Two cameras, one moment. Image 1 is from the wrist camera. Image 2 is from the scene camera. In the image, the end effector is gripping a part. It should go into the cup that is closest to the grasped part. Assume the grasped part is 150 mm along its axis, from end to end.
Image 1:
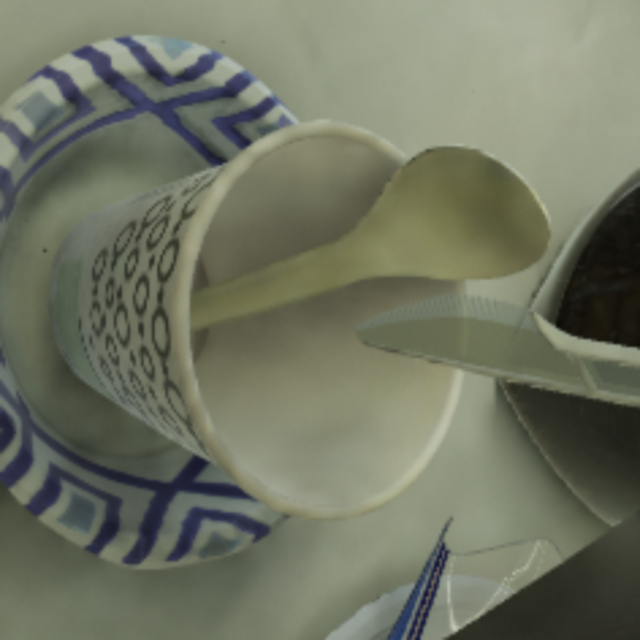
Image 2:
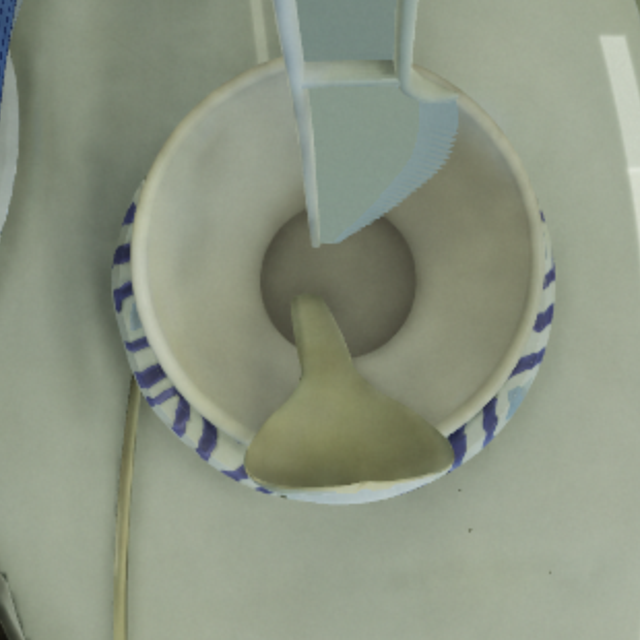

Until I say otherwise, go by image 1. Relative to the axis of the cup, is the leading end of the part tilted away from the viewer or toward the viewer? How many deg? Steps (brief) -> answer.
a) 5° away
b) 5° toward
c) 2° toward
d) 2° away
If it were straight, the part would be seen about 41° from end-on
It's seen about 36° from end-on
Its tail end leans 41 - 36 = 5° toward the viewer, so its leading end points away from the viewer
=> a
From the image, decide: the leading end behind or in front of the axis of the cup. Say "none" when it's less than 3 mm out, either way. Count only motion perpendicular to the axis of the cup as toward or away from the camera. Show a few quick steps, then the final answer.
Leading end at (355, 333), cup at (344, 324)
Gap along the axis ≈ 3.2 mm
Pushed straight in, it lands at (346, 332)
Its miss has a component of 1.6 px away from the viewer
Scale that way ≈ 3.28 px/mm
Offset = 1.6 / 3.28 = 0.5 mm
=> none
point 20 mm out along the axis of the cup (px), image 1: (405, 328)
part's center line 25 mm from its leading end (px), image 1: (424, 350)
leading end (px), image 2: (328, 243)
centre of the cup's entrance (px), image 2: (336, 249)
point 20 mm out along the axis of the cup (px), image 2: (336, 237)
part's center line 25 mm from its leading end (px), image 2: (325, 204)
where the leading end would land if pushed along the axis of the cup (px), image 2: (328, 244)
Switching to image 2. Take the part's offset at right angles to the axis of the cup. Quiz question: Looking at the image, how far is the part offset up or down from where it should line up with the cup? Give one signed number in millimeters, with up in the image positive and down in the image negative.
+0.9 mm
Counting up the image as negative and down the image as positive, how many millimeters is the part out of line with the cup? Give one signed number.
-0.9 mm
